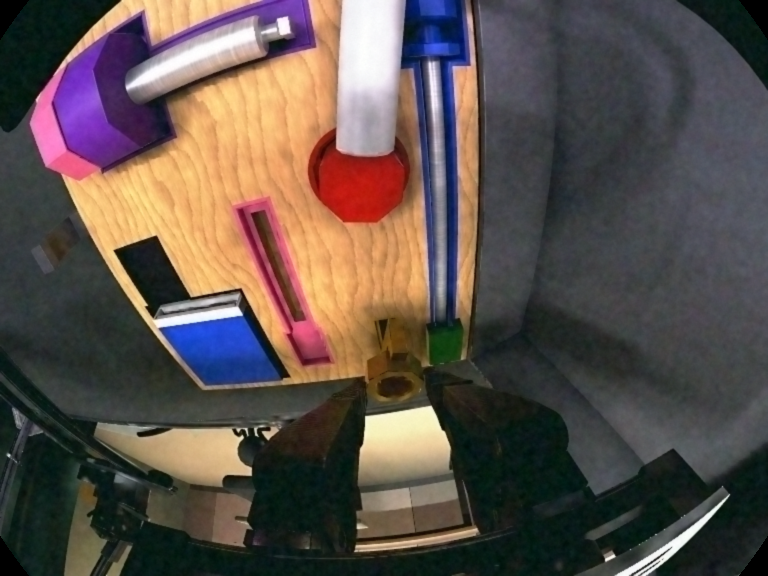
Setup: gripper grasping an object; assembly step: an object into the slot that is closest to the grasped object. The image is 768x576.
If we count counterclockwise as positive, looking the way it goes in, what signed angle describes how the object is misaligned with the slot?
-15°

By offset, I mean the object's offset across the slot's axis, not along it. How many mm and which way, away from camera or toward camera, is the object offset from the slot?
2.7 mm toward the camera.

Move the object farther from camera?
Yes

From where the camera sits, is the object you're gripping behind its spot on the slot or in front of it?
In front

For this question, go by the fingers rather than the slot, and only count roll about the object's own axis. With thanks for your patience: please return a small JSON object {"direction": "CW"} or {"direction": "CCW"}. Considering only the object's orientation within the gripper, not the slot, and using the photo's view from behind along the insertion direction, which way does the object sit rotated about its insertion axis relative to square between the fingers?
{"direction": "CW"}
